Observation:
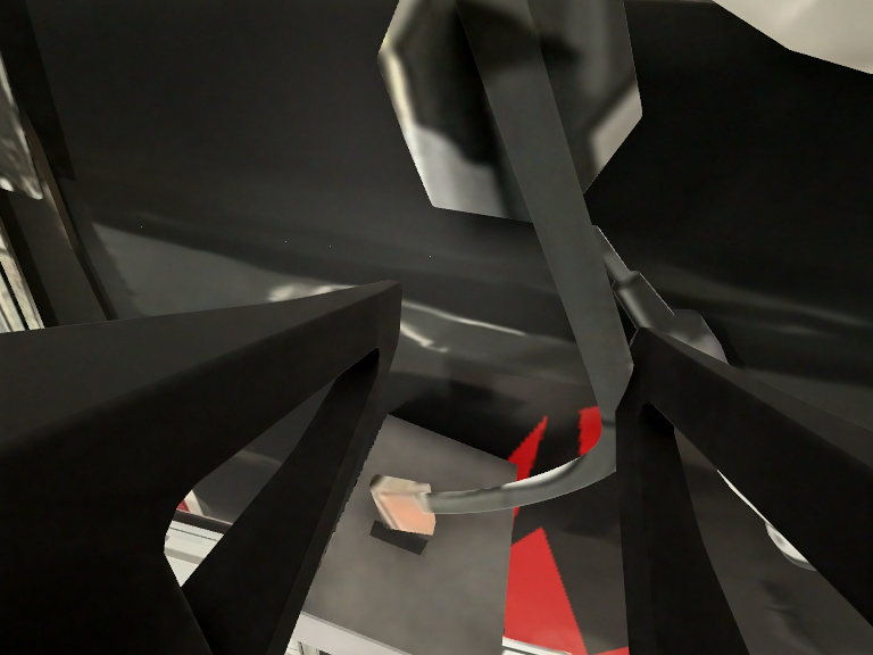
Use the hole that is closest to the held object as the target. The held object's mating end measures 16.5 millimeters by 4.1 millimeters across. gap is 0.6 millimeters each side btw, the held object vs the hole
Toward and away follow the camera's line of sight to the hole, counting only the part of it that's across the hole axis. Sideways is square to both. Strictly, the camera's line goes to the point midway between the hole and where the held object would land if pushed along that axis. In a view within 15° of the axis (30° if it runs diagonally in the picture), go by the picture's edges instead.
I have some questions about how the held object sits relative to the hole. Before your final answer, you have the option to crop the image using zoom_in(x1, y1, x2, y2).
zoom_in(310, 380, 520, 590)
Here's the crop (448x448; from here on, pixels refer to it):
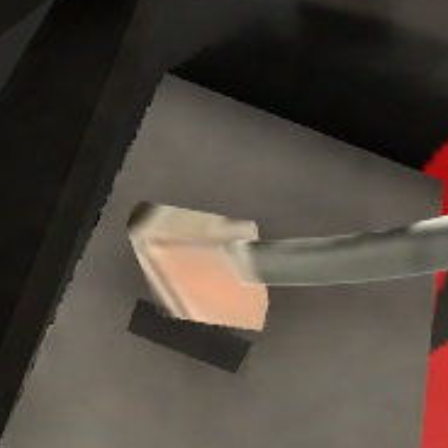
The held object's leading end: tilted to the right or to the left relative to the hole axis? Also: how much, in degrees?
Right, 13°
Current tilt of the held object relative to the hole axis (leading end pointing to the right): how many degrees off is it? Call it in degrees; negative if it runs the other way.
+13
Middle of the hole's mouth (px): x=190, y=337
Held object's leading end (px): x=205, y=311
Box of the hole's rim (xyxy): [125, 297, 253, 378]
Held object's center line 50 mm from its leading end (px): x=213, y=49
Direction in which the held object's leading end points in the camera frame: [-0.06, 0.82, 0.57]
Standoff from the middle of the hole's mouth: 8 mm
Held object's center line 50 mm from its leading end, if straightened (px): x=323, y=76
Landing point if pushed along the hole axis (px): x=191, y=340
